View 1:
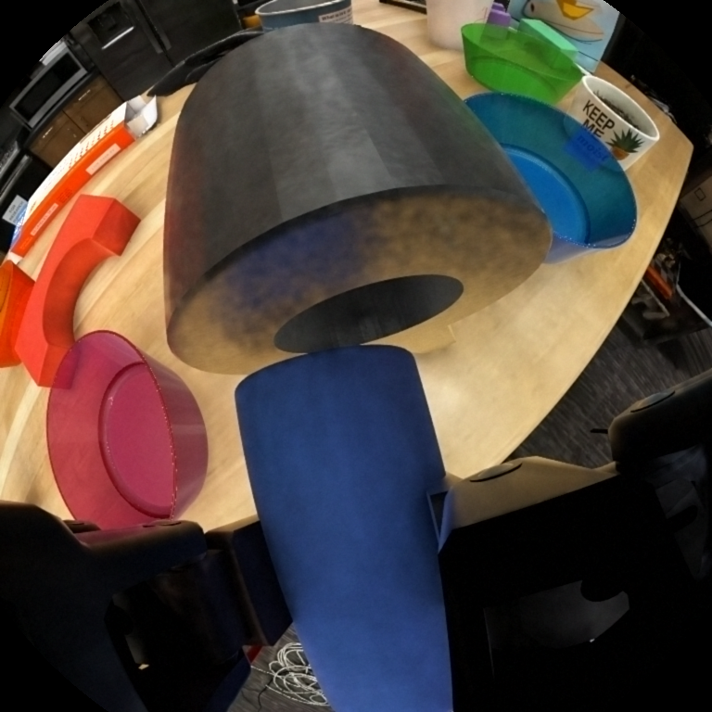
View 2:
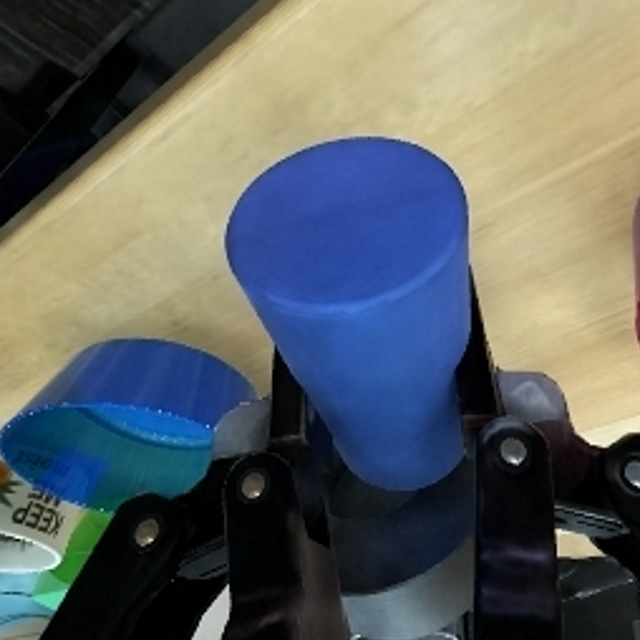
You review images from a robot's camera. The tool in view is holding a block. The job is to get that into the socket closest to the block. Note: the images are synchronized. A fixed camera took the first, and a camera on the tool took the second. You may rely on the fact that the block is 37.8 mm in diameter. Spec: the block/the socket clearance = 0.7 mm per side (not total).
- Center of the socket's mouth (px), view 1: (371, 321)
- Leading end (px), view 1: (324, 377)
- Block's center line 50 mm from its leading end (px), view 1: (379, 599)
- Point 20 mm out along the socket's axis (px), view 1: (400, 418)
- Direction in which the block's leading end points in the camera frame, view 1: [-0.23, -0.93, 0.28]
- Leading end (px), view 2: (403, 424)
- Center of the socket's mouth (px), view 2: (364, 452)
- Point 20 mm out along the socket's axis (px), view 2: (348, 414)
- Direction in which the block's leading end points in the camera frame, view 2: [0.12, 0.54, 0.84]
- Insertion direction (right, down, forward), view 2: [0.16, 0.63, 0.76]
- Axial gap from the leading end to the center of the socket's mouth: 7.8 mm
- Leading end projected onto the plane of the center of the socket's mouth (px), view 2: (407, 438)
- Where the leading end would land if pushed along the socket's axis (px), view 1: (315, 342)
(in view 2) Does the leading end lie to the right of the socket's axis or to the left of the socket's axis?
Right
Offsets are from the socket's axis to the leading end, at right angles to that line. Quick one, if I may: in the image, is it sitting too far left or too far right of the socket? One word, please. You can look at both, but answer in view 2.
right
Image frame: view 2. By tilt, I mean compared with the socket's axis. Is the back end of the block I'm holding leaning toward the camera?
Yes.
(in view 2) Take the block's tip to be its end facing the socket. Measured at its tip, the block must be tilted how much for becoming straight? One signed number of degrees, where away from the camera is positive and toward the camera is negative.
-7°
